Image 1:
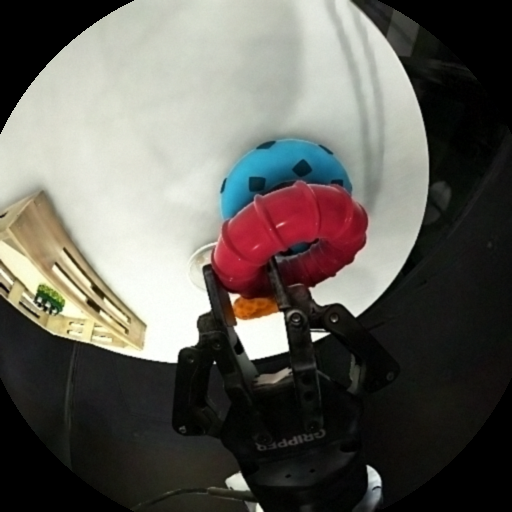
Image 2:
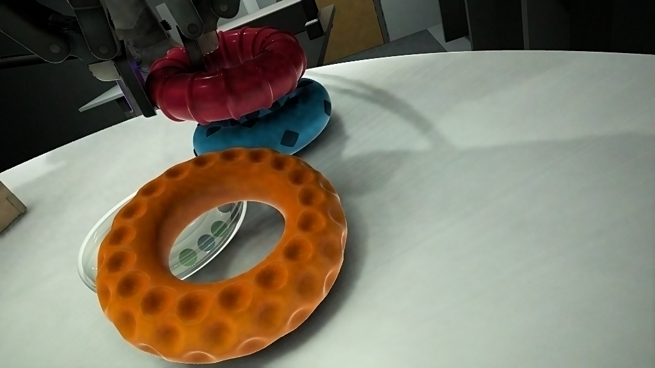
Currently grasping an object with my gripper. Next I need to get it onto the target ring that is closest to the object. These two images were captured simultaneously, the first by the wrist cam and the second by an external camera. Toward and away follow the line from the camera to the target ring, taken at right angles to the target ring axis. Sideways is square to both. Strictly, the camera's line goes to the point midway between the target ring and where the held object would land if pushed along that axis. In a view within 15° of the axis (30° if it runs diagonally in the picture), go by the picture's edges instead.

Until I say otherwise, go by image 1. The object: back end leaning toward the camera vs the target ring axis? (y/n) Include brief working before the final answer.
Leading end at (286, 234)
20 mm back along its center line: (297, 261)
If it were straight, that would be at (293, 258)
The difference has a component of 4.0 px away from the camera
At about 1.04 px/mm, that's 4.0 / 1.04 = 3.8 mm
Its back end leans asin(3.8 / 20) = 11° that way, so its leading end points toward the camera
Answer: No
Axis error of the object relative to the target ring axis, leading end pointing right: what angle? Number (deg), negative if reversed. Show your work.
Leading end at (286, 234)
20 mm back along its center line: (297, 261)
If it were straight, that would be at (293, 258)
The difference has a component of 2.7 px right
At about 1.73 px/mm, that's 2.7 / 1.73 = 1.6 mm
Its back end leans asin(1.6 / 20) = 5° that way, so its leading end points left
Answer: -5
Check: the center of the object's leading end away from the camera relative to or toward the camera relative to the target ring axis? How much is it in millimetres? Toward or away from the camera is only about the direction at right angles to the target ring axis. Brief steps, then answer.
Image 1: leading end at (286, 234), target ring at (293, 218)
Image 2: leading end at (235, 91), target ring at (253, 101)
Let g be the gap along the axis, d the offset away from image 1's camera, and s the offset to the right in image 1
s ≈ -8.3 mm
In image 1 it looks 8.0 mm out along the axis: 0.66 g + 0.75 d + 0.04 s = 8.0
In image 2 it looks 10.0 mm out along the axis: 0.97 g - 0.25 d + 0.06 s = 10.0
Solving: g = 11.2 mm, d = 1.3 mm
Answer: Away, 1.3 mm
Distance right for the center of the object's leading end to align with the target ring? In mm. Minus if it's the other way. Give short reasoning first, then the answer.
Leading end at (286, 234), target ring at (293, 218)
Gap along the axis ≈ 11.2 mm
Pushed straight on, it lands at (282, 223)
Its miss has a component of 12.3 px left
Scale that way ≈ 1.48 px/mm
Offset = 12.3 / 1.48 = 8.3 mm
Answer: 8.3
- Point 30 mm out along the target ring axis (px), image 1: (306, 251)
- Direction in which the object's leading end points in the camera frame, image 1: [-0.24, -0.82, 0.51]
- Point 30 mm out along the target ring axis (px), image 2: (232, 57)
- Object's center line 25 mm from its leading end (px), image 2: (221, 53)
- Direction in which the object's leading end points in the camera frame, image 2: [0.16, 0.75, 0.64]
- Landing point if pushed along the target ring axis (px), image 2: (242, 107)
